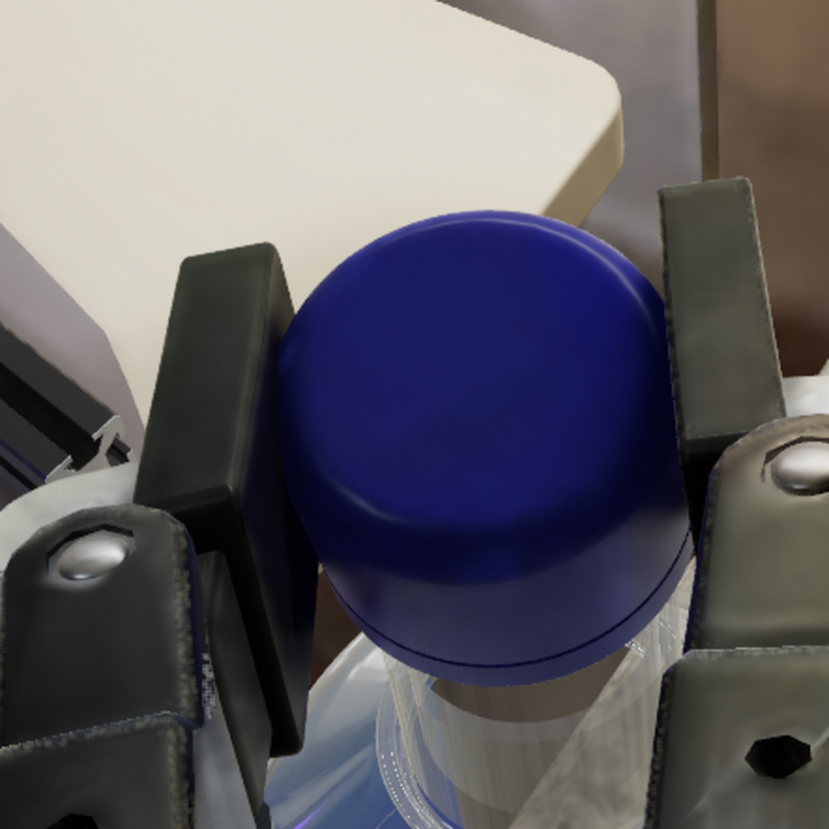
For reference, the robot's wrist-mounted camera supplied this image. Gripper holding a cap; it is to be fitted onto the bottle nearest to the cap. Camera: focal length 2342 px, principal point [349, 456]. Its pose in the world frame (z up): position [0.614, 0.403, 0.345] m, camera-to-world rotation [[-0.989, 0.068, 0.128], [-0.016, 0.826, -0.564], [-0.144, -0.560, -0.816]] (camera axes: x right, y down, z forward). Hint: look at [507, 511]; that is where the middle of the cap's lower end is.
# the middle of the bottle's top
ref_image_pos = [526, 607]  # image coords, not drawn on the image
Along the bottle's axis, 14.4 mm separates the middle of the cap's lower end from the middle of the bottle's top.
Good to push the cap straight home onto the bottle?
Not yet. Tilt the cap's tail end 3° right and 5° away from the camera, pivoting on its leading end. Then guide it straight on.

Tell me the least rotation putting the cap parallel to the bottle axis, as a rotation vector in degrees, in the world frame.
[6, -2, 0]

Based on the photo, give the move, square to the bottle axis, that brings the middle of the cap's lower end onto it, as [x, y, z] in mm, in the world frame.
[-0.3, 0.2, 0.0]

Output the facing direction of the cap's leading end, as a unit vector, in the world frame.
[-0.04, -0.10, -0.99]

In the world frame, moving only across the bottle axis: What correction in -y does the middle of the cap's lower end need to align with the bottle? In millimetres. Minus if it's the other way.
0
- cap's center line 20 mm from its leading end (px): [471, 384]
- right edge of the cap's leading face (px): [696, 476]
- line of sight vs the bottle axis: 31°
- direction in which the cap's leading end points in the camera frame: [0.18, 0.47, 0.86]
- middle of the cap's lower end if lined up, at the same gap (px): [511, 513]
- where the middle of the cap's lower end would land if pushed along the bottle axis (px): [522, 604]
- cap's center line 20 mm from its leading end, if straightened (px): [482, 359]
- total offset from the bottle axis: 0 mm
